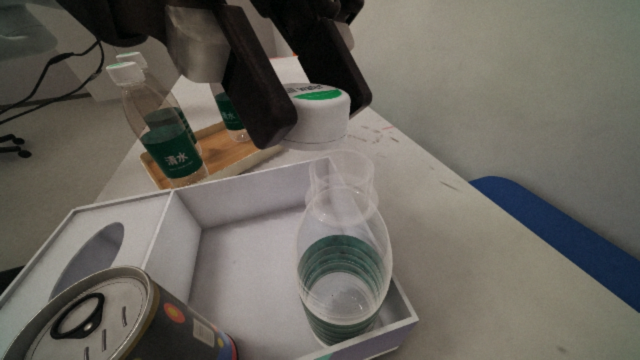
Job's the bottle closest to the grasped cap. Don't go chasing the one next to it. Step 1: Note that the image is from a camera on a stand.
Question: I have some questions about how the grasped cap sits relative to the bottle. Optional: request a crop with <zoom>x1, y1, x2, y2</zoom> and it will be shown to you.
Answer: <zoom>170, 40, 390, 260</zoom>
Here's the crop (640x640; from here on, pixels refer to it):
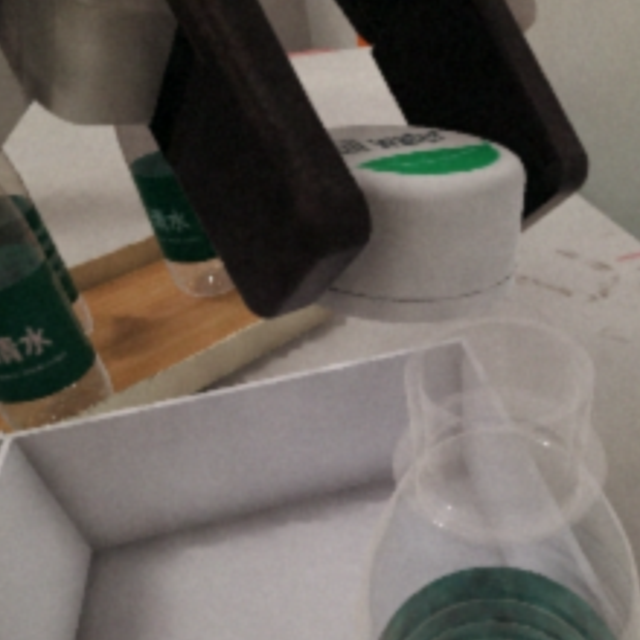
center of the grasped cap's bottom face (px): (399,270)
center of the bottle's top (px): (498,367)
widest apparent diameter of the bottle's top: 192 px
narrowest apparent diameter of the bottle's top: 118 px
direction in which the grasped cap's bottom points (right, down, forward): [-0.07, 0.81, 0.58]
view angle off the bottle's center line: 52 degrees

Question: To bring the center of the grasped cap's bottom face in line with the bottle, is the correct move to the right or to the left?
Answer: right

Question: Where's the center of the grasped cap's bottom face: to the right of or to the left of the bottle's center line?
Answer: left

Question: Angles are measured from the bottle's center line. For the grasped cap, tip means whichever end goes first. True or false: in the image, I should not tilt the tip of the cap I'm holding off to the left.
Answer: True

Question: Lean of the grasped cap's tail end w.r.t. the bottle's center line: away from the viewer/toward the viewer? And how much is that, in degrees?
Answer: 6 degrees away

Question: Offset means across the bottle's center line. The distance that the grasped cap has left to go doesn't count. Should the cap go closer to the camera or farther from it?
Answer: Closer
